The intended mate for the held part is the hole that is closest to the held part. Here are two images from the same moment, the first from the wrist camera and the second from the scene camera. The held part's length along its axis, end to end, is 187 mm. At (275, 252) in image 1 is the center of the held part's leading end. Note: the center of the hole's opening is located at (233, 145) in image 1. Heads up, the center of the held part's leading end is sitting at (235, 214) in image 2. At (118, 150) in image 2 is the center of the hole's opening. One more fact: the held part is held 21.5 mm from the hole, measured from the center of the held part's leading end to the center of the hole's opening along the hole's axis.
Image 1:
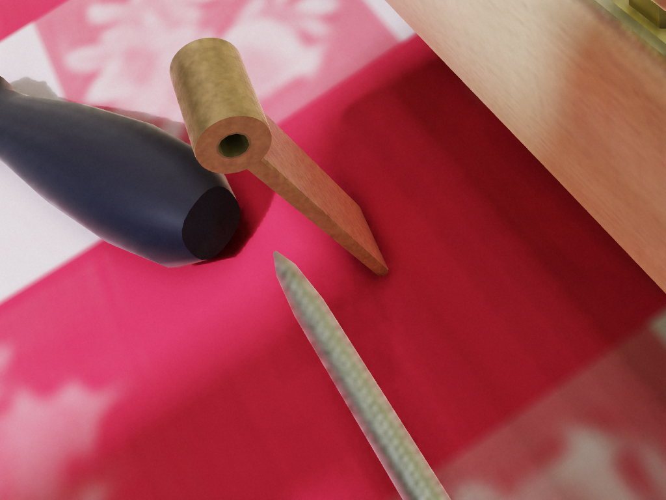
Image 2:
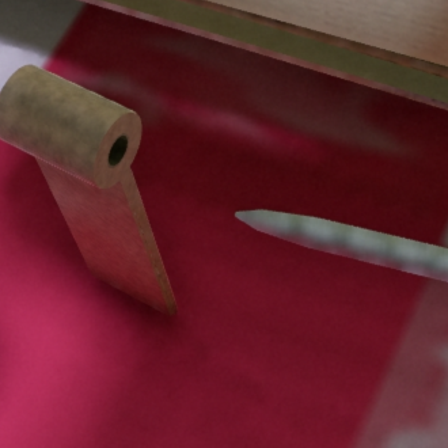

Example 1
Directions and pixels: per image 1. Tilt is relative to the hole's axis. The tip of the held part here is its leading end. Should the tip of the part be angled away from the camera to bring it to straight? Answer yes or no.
no
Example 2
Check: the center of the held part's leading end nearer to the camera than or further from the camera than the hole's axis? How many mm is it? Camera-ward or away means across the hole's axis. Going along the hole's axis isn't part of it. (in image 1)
Further, 1.6 mm
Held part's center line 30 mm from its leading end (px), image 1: (369, 406)
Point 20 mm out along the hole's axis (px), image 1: (267, 239)
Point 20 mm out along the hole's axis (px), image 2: (226, 203)
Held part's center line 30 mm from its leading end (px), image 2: (432, 261)
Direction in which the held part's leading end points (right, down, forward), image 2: [-0.88, -0.28, 0.39]
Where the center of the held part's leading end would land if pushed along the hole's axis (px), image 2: (119, 157)
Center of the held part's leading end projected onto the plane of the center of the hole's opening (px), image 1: (238, 151)
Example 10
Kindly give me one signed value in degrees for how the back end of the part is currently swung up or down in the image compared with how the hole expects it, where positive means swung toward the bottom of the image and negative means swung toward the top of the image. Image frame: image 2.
-11°
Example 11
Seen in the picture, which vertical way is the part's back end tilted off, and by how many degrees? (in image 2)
Up, 11°
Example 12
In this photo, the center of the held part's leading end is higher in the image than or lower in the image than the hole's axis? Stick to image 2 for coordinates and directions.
Lower
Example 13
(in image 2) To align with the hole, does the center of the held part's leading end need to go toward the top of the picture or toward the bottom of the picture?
Up
